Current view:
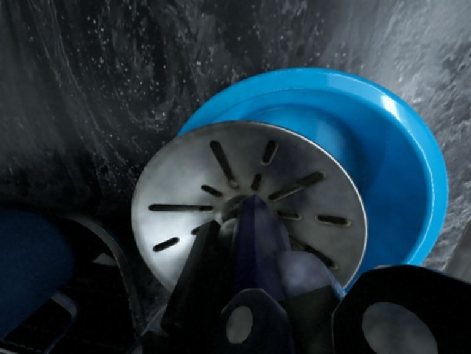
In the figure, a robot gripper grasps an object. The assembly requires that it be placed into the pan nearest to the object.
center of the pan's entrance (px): [286, 220]
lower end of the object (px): [245, 215]
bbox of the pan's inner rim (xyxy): [172, 89, 429, 308]
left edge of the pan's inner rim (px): [173, 211]
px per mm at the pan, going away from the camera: 2.0
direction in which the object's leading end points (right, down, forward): [0.14, -0.33, 0.93]
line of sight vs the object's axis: 31°
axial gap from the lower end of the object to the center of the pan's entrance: 2 mm
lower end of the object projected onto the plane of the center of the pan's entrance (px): [245, 213]
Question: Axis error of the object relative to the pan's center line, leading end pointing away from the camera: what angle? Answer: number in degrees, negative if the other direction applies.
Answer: 0
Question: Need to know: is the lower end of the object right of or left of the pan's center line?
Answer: left
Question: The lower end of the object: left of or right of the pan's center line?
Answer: left
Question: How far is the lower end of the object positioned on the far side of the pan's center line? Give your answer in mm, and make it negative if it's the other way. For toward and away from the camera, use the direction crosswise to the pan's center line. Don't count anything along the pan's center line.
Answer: -2
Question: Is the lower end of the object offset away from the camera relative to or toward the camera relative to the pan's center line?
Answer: toward
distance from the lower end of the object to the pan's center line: 18 mm
